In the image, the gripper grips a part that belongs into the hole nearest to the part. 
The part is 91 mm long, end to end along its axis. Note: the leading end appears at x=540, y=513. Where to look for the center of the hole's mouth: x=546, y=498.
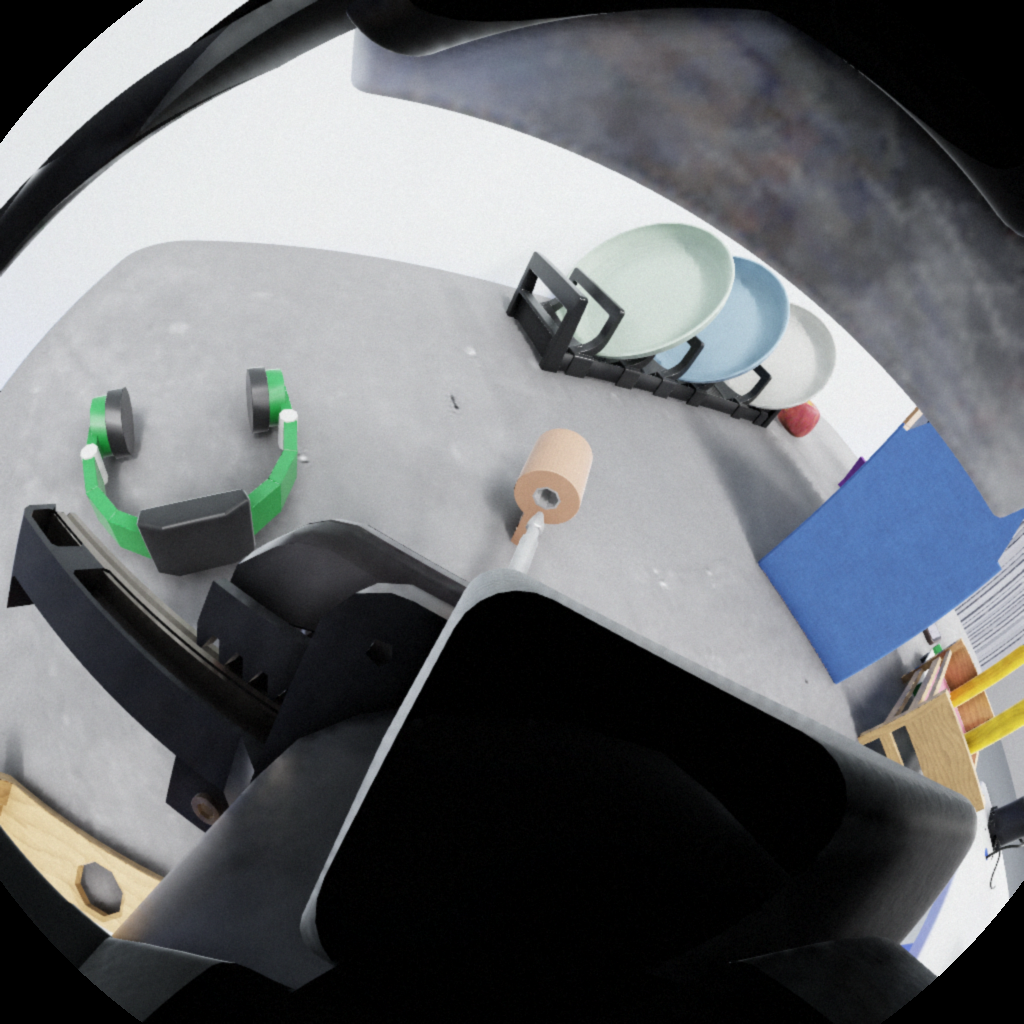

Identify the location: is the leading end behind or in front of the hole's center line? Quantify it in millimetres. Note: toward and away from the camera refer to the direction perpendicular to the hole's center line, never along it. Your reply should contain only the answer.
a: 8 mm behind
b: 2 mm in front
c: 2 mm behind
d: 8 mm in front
b
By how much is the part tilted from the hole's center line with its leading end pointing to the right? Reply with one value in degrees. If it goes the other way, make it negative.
0.5
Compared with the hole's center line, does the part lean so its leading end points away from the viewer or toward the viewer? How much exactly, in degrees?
Toward, 0.2°
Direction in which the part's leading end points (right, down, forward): [0.30, -0.62, 0.72]
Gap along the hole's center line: 14 mm
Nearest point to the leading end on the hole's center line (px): x=539, y=517
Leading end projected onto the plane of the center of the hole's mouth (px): x=547, y=494
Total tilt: 0.5°
